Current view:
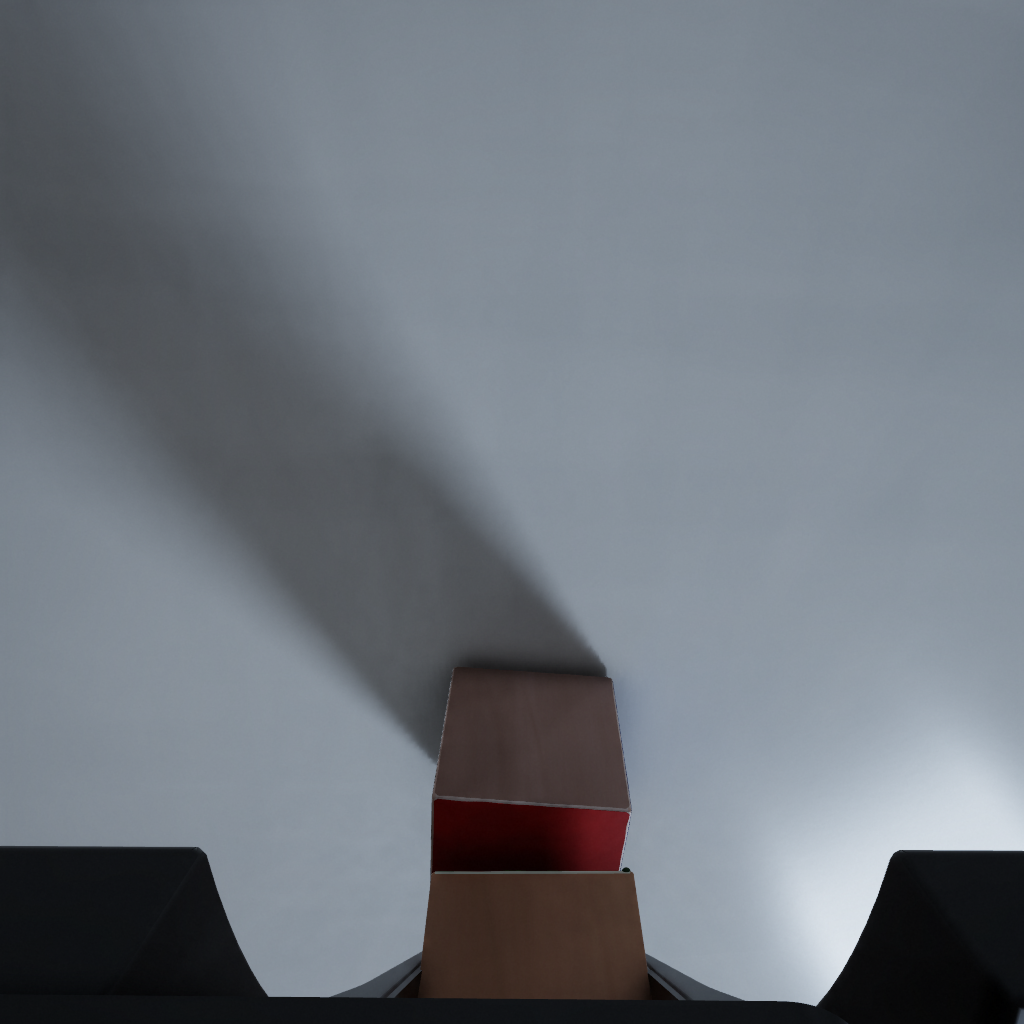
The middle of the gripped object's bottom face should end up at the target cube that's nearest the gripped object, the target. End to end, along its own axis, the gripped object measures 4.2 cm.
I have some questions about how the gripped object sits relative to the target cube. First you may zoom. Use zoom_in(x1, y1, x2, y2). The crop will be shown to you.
zoom_in(310, 574, 760, 1024)
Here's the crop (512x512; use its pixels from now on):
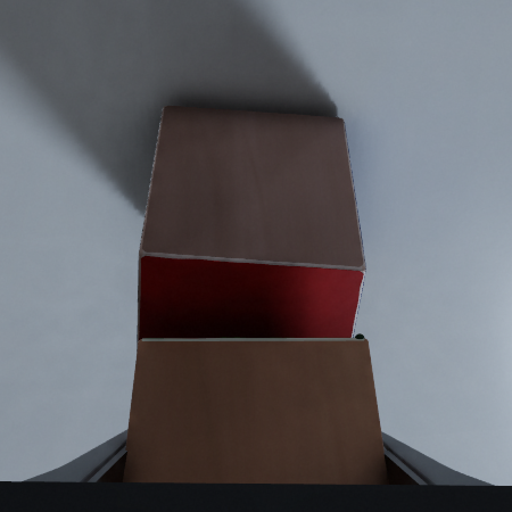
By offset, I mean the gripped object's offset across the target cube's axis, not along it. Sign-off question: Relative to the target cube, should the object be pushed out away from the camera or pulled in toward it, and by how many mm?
In toward the camera, 6 mm
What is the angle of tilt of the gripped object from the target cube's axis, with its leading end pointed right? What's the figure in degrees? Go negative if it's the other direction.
-1
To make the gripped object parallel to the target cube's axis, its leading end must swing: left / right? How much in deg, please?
right, 1°
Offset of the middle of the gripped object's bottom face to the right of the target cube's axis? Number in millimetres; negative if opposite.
2
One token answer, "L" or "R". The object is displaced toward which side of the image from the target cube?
R
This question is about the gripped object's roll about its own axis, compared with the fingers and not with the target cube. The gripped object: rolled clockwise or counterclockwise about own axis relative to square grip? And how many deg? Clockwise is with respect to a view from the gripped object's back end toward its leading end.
counterclockwise, 1°
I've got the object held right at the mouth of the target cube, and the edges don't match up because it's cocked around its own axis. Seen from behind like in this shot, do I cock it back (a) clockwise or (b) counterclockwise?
a
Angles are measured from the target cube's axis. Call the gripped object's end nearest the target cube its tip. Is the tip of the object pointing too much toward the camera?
Yes
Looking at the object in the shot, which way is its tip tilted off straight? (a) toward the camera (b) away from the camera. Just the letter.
a
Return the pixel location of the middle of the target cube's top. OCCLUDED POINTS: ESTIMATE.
(244, 338)
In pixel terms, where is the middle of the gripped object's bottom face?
(253, 398)
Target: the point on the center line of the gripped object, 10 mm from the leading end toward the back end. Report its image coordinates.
(254, 457)
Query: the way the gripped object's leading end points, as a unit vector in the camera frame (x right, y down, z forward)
[0.01, -0.50, 0.87]
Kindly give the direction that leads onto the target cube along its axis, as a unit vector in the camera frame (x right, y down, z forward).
[0.03, -0.44, 0.90]
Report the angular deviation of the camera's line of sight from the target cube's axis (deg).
53°
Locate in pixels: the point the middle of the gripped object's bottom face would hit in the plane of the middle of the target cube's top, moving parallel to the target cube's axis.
(254, 359)
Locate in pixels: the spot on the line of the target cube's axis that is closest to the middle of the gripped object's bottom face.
(243, 377)
